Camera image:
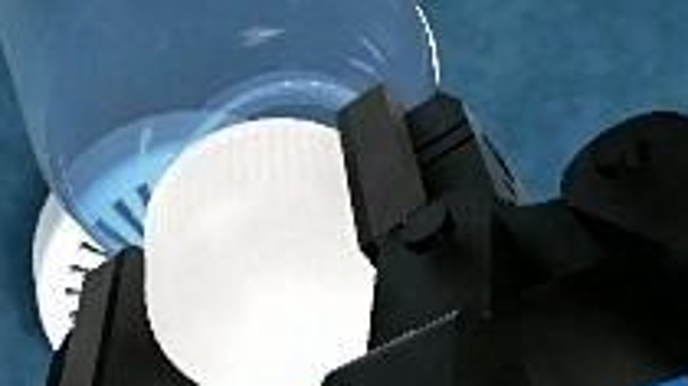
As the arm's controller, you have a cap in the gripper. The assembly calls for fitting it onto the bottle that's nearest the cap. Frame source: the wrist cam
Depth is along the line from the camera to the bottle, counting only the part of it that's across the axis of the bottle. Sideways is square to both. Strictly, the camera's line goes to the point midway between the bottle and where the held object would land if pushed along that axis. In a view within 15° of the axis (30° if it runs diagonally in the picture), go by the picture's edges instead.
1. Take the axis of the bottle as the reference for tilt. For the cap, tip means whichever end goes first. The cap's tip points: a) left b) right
b

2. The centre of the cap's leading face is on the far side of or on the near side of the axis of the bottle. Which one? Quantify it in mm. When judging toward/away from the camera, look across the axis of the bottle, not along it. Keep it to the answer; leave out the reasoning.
3.7 mm to the near side
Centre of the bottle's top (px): (286, 189)
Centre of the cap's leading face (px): (275, 232)
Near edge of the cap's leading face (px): (217, 130)
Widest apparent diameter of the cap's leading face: 260 px
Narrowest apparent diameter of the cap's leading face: 219 px
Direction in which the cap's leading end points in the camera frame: [-0.06, -0.47, 0.88]
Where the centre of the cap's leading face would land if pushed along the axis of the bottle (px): (248, 184)
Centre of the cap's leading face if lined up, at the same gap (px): (315, 237)
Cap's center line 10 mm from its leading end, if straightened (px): (298, 275)
